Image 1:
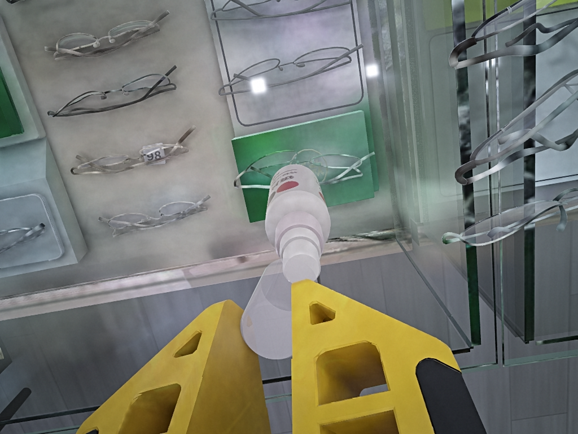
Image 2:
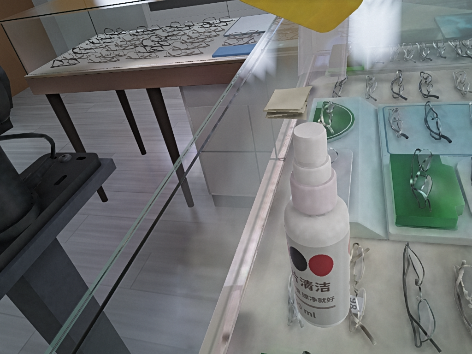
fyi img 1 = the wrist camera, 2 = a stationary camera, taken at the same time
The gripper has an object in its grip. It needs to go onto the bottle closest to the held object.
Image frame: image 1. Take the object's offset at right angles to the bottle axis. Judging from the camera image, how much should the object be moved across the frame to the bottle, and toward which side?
3.8 mm toward the right
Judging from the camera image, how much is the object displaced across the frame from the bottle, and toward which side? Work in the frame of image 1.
3.8 mm toward the left
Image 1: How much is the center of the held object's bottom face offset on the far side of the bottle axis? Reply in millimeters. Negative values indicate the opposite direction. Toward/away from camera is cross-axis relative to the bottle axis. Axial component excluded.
-4.6
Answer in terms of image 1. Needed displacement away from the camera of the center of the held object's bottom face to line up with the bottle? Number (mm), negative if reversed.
4.6
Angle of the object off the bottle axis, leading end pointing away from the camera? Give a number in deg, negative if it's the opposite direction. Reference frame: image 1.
3
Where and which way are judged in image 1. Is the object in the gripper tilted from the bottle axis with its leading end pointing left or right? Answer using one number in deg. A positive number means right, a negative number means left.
8
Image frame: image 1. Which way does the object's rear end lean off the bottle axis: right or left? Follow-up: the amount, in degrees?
left, 8°
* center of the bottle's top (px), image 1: [301, 270]
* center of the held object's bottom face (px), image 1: [289, 285]
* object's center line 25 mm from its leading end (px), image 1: [272, 332]
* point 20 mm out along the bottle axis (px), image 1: [303, 300]
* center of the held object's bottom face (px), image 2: [321, 76]
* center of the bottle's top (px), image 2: [308, 129]
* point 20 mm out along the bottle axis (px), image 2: [305, 79]
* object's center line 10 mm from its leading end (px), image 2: [322, 47]
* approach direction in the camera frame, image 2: [0.18, 0.80, 0.58]
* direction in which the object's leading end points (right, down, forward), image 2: [0.08, 0.87, 0.49]
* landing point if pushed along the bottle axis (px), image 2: [323, 125]
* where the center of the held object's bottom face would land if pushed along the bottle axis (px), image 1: [289, 257]
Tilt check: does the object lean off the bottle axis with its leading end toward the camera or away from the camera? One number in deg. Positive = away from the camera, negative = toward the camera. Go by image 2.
-7
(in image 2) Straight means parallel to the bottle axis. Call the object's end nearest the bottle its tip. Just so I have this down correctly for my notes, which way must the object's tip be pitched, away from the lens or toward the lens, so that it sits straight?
Away
